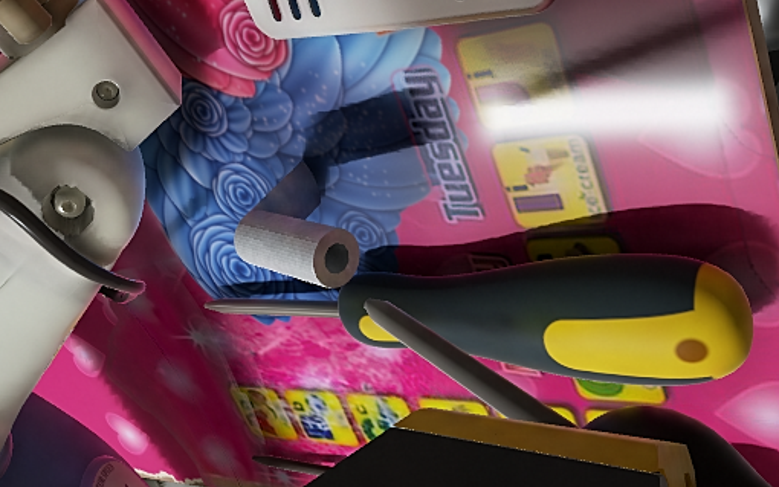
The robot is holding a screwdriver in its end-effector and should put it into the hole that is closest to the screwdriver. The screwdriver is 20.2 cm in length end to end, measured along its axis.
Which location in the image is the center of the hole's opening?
(336, 258)
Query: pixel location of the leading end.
(369, 304)
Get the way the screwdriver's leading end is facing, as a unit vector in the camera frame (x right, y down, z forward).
[-0.43, -0.24, 0.87]
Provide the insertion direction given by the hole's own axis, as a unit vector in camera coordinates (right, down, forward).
[-0.61, -0.13, 0.78]
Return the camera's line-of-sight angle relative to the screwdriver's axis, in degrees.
35 degrees
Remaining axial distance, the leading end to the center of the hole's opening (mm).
19 mm
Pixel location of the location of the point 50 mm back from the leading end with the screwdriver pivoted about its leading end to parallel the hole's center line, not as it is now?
(523, 352)
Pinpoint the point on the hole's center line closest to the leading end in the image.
(382, 270)
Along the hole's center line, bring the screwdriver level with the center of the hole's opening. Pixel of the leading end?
(324, 289)
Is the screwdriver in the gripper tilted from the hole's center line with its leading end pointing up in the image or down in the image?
Up
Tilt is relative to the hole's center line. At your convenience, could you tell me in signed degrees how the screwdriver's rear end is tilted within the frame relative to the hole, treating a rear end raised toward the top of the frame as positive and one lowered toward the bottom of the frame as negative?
-9°
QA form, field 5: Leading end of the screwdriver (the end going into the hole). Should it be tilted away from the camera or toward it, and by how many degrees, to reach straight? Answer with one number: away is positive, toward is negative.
-10°
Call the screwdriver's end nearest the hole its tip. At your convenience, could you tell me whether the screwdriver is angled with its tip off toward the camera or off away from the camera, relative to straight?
Away
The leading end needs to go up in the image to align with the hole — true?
Yes
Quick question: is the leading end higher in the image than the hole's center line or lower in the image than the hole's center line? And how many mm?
Lower, 9 mm
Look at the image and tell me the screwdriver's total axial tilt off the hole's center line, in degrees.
13 degrees
